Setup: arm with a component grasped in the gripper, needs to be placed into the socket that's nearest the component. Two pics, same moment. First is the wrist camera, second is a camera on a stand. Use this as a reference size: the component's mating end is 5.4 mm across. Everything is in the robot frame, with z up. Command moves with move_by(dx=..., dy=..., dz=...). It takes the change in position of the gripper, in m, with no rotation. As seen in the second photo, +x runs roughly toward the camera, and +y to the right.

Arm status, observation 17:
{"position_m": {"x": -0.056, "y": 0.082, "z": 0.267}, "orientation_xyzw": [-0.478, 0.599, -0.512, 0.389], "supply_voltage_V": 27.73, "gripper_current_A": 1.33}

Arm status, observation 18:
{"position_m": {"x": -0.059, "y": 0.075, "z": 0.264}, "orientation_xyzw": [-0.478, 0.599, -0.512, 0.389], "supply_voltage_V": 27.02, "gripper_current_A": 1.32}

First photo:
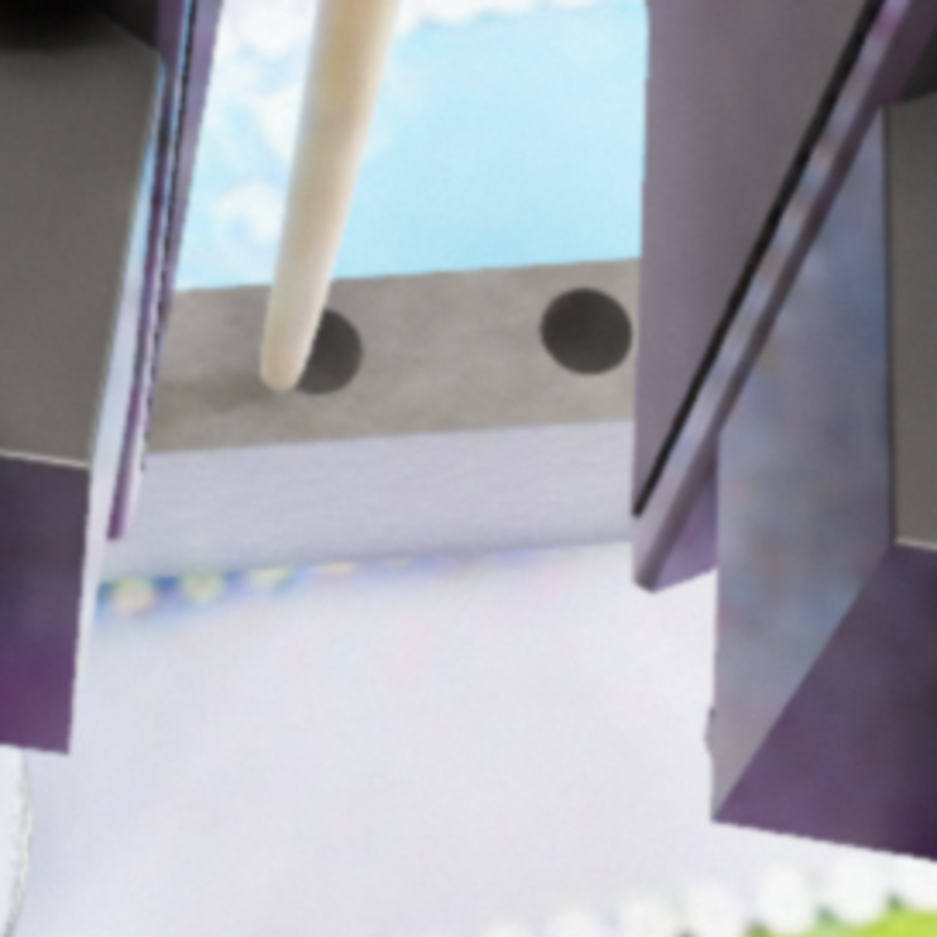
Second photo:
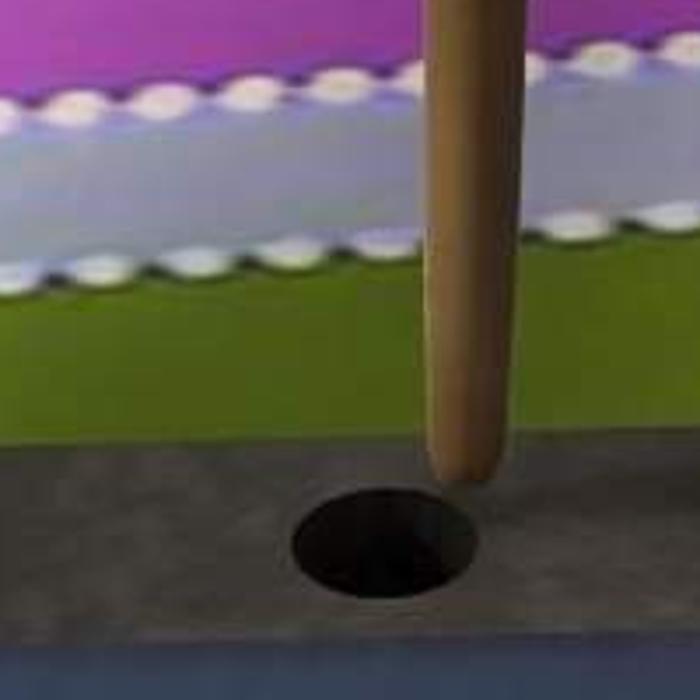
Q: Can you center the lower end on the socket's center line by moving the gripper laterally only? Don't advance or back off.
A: move_by(dx=0.003, dy=-0.005, dz=0.000)
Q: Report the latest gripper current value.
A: 1.32 A
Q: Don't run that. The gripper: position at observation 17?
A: {"x": -0.056, "y": 0.082, "z": 0.267}
